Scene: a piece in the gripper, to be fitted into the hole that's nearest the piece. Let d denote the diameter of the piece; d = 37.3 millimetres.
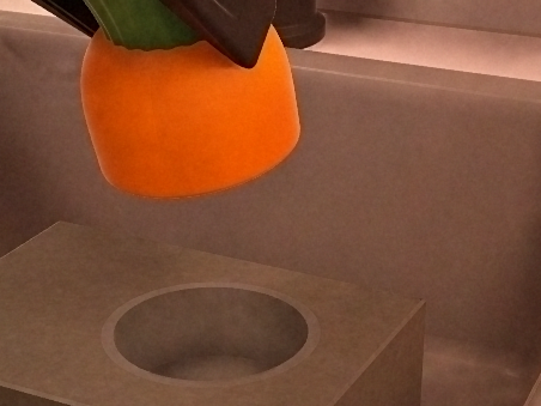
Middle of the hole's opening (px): [210, 331]
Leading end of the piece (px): [199, 146]
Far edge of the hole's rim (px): [208, 287]
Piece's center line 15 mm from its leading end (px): [182, 71]
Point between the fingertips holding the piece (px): [184, 23]
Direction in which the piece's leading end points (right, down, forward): [0.16, 0.79, 0.59]
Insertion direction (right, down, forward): [0.00, 0.87, 0.48]
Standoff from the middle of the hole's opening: 38 mm
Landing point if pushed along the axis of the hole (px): [205, 330]
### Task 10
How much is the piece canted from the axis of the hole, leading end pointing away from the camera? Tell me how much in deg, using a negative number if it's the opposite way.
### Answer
7
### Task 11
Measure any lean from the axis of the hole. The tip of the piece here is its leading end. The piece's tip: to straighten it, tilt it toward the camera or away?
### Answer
Toward, by 7°.
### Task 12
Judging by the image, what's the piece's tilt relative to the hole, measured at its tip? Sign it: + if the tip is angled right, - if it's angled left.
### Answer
10°
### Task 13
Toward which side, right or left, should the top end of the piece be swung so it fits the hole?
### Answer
right
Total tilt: 12°
